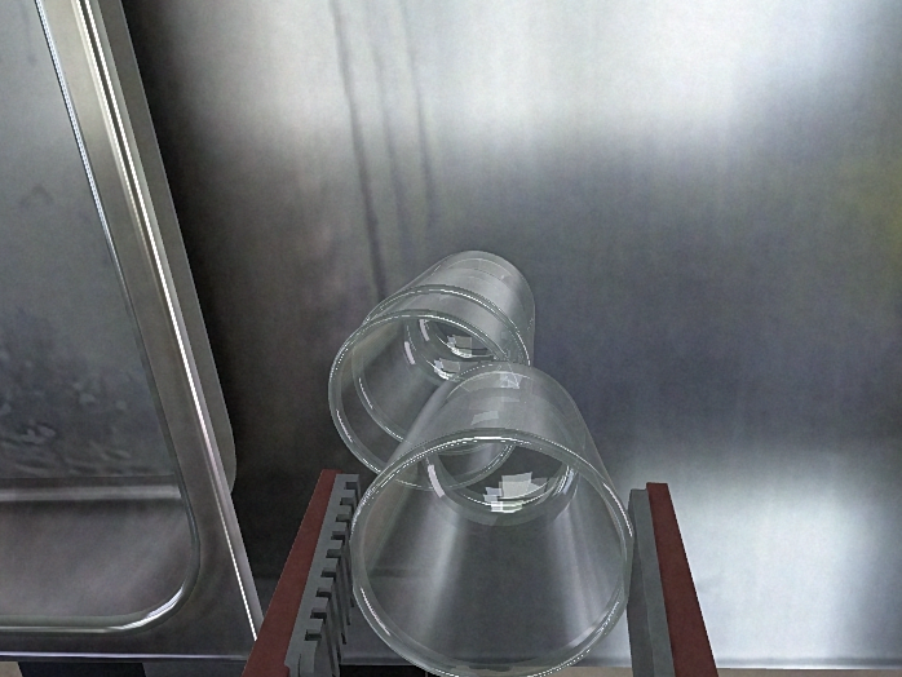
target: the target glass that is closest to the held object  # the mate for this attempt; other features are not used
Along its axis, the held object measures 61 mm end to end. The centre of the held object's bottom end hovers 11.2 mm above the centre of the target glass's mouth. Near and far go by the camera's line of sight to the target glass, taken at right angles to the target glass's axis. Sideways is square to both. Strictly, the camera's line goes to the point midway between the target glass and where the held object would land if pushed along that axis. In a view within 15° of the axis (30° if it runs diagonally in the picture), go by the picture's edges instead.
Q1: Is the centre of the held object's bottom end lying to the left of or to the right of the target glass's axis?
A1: right

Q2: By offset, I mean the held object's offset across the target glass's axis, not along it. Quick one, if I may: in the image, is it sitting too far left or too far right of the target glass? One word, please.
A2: right

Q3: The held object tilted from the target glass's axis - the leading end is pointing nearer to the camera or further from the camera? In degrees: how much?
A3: 7° further
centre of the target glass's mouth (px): (424, 406)
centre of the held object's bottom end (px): (501, 436)
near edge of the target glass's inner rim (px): (455, 327)
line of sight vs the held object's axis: 23°
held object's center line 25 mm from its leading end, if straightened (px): (485, 489)
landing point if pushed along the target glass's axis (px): (508, 416)
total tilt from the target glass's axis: 8°
